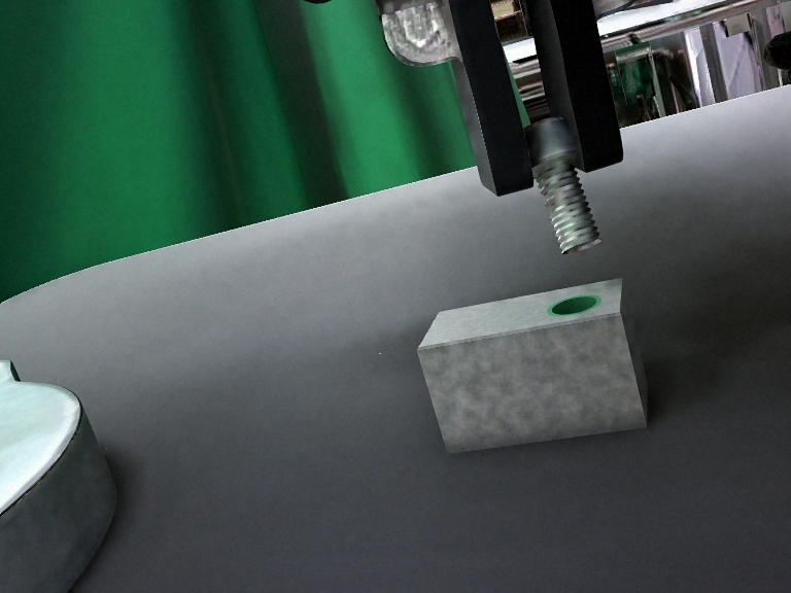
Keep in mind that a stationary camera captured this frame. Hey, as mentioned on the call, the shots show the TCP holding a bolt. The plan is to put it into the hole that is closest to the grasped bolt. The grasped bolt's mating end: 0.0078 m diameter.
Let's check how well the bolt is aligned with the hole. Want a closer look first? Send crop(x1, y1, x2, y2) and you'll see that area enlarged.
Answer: crop(460, 80, 780, 400)
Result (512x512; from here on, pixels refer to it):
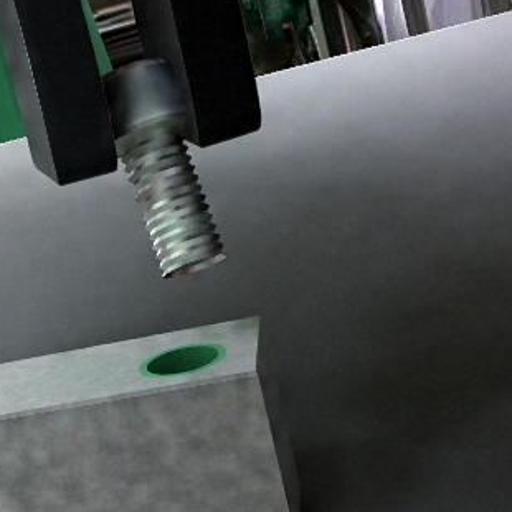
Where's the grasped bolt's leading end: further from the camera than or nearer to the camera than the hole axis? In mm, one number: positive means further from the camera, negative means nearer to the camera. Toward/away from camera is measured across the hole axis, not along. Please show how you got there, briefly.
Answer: Leading end at [195, 266], hole at [182, 360]
Gap along the axis ≈ 9.8 mm
Pushed straight in, it lands at [213, 343]
Its miss has a component of 9.6 px further from the camera
Scale that way ≈ 2.77 px/mm
Offset = 9.6 / 2.77 = 3.5 mm
Answer: 3.5
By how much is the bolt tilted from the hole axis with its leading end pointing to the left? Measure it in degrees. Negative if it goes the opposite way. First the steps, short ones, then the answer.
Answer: Leading end at [195, 266]
20 mm back along its center line: [138, 110]
If it were straight, that would be at [155, 101]
The difference has a component of 18.7 px to the left
At about 8.78 px/mm, that's 18.7 / 8.78 = 2.1 mm
Its back end leans asin(2.1 / 20) = 6° that way, so its leading end points to the right
Answer: -6
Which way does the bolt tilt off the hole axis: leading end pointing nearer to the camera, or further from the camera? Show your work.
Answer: If it were straight, the bolt would be seen about 74° from end-on
It's seen about 99° from end-on
Its back end leans 99 - 74 = 25° further from the camera, so its leading end points nearer to the camera
Answer: Nearer
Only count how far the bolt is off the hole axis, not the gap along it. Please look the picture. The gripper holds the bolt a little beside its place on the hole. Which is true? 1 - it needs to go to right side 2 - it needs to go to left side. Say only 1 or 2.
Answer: 2
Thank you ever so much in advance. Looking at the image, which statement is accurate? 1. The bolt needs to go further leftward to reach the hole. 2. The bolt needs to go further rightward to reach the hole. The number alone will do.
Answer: 1
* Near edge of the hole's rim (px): [184, 372]
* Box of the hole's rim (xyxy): [146, 346, 218, 374]
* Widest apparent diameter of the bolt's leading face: 69 px
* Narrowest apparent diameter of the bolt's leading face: 10 px
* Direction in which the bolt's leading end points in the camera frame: [0.30, 0.94, -0.17]
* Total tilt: 25°
